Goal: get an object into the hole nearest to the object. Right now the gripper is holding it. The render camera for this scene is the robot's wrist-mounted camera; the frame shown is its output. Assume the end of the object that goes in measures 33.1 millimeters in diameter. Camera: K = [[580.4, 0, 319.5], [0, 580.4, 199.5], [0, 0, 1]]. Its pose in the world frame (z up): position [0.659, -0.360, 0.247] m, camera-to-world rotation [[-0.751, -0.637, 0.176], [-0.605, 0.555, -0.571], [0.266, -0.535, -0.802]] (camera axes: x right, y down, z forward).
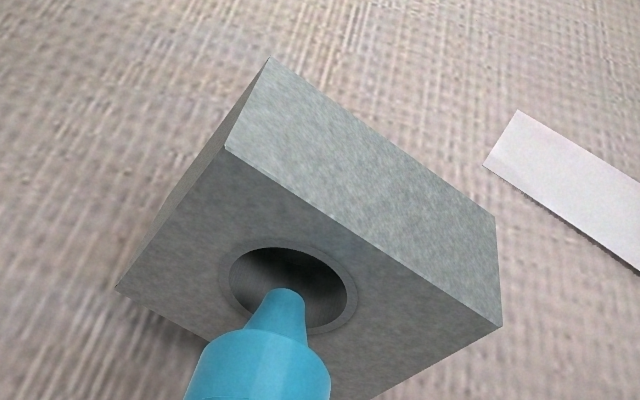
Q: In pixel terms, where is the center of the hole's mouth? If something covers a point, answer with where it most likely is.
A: [287, 290]
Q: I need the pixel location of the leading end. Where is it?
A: [285, 300]
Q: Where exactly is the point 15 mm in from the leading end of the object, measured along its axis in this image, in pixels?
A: [274, 341]
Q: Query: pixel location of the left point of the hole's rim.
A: [228, 274]
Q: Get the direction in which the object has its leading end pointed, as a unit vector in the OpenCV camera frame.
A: [0.15, -0.59, 0.80]
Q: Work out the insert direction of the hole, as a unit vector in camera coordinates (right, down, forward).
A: [0.18, -0.64, 0.75]
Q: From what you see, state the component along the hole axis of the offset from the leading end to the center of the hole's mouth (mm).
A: 5.2 mm
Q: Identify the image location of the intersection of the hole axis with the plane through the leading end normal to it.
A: [283, 304]
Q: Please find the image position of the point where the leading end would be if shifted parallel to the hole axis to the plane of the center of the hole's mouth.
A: [289, 286]
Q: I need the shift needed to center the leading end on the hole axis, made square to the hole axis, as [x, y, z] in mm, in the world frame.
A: [-0.1, 0.4, -1.9]
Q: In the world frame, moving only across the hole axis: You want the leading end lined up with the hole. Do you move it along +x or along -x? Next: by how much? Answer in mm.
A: -x, 0.1 mm
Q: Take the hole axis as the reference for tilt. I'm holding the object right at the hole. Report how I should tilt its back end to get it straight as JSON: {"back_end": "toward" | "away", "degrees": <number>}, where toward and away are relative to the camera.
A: {"back_end": "away", "degrees": 4.5}
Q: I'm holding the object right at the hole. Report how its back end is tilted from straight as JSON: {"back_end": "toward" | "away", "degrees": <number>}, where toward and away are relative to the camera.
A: {"back_end": "toward", "degrees": 4.5}
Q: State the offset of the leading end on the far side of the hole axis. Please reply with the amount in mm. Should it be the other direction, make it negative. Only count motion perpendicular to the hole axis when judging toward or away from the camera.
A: -1.9
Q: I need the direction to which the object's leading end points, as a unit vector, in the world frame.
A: [0.40, -0.87, -0.28]
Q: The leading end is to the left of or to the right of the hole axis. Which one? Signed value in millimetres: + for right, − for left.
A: 0.3
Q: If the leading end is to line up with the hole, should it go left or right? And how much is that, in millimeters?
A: Left, 0.3 mm
